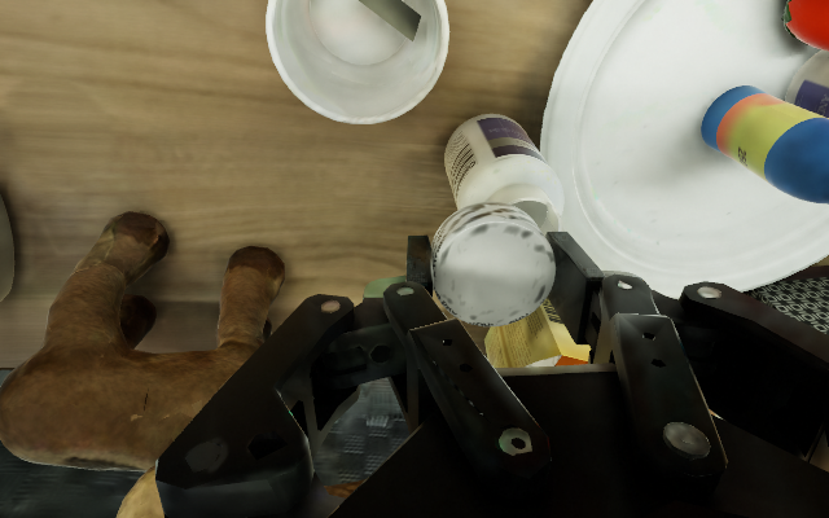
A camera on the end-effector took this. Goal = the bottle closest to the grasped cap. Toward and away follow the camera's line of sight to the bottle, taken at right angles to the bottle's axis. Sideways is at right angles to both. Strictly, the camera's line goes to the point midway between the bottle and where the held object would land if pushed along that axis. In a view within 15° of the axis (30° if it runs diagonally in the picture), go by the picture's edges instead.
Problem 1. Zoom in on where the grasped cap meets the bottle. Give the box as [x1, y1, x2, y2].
[300, 30, 630, 360]
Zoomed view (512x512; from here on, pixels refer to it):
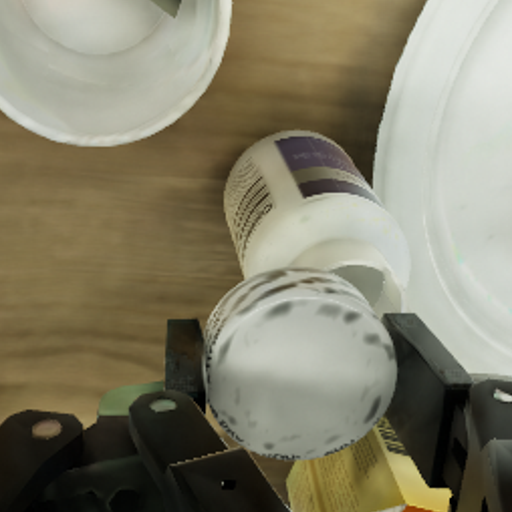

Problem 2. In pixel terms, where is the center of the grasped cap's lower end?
(289, 346)

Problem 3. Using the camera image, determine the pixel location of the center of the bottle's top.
(347, 314)

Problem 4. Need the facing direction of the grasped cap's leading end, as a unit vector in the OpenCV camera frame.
[-0.02, -0.43, 0.90]

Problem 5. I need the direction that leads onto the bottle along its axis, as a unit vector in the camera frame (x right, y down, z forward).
[-0.06, -0.55, 0.83]

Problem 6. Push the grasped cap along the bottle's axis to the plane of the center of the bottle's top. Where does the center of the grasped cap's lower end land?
(269, 287)

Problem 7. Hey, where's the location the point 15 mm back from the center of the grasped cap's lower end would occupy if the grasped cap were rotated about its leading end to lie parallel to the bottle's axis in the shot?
(302, 385)

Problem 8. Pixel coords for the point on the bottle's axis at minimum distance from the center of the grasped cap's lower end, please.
(376, 374)

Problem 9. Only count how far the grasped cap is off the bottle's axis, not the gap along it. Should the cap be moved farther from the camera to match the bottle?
Yes

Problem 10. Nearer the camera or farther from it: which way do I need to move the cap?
Farther from it.

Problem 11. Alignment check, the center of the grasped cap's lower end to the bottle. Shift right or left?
Right

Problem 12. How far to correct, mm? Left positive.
-15.5 mm

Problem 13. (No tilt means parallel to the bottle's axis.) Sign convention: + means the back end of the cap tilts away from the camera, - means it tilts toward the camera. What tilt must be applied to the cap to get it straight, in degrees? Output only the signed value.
+9
